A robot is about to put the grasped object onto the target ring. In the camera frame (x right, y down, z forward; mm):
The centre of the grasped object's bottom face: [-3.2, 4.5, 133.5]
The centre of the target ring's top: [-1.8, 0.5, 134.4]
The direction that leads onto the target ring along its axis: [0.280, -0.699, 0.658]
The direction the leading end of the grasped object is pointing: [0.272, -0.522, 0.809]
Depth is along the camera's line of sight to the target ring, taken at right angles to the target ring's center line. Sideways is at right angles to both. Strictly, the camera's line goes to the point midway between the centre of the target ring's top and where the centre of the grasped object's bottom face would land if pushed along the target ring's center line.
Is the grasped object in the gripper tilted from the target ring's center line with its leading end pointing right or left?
Right

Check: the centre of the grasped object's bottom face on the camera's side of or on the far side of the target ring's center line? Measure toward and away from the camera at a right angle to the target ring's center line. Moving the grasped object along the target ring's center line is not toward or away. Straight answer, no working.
Far side

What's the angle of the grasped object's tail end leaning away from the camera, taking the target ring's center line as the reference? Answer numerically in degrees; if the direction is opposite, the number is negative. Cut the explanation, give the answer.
-13
